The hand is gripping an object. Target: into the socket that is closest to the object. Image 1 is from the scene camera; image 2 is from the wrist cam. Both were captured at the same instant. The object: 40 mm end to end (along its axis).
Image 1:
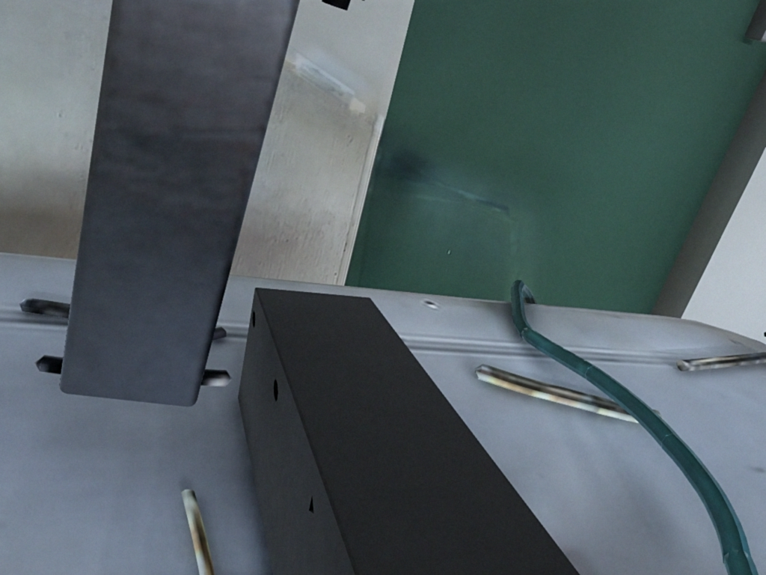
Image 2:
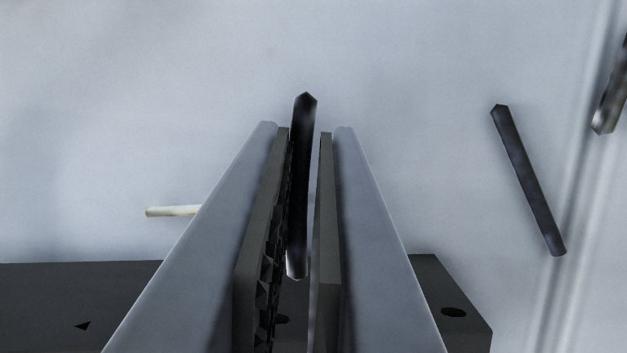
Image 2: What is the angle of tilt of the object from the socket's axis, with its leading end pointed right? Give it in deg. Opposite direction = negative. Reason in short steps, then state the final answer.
Leading end at (296, 280)
30 mm back along its center line: (302, 143)
If it were straight, that would be at (299, 142)
The difference has a component of 2.6 px right
At about 5.26 px/mm, that's 2.6 / 5.26 = 0.5 mm
Its rear end leans asin(0.5 / 30) = 1° that way, so its leading end points left
Final answer: -1
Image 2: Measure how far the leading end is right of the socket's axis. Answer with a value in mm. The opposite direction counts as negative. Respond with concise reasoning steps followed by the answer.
Leading end at (296, 280), socket at (276, 318)
Gap along the axis ≈ 9.2 mm
Pushed straight in, it lands at (295, 318)
Its miss has a component of 19.0 px right
Scale that way ≈ 4.63 px/mm
Offset = 19.0 / 4.63 = 4.1 mm
Final answer: 4.1
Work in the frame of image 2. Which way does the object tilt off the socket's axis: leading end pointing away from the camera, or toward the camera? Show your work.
Leading end at (296, 280)
30 mm back along its center line: (302, 143)
If it were straight, that would be at (299, 142)
The difference has a component of 1.3 px toward the camera
At about 1.26 px/mm, that's 1.3 / 1.26 = 1.0 mm
Its rear end leans asin(1.0 / 30) = 2° that way, so its leading end points away from the camera
Final answer: Away
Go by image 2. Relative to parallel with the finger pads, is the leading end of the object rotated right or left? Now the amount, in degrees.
Right, 1°
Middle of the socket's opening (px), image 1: (275, 390)
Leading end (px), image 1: (232, 378)
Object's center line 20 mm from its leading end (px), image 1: (138, 371)
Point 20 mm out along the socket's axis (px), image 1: (182, 386)
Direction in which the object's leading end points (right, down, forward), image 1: [0.93, 0.13, 0.35]
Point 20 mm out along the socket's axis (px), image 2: (277, 233)
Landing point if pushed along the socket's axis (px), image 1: (273, 380)
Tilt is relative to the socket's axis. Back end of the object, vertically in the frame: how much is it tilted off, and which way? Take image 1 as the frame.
2°, up
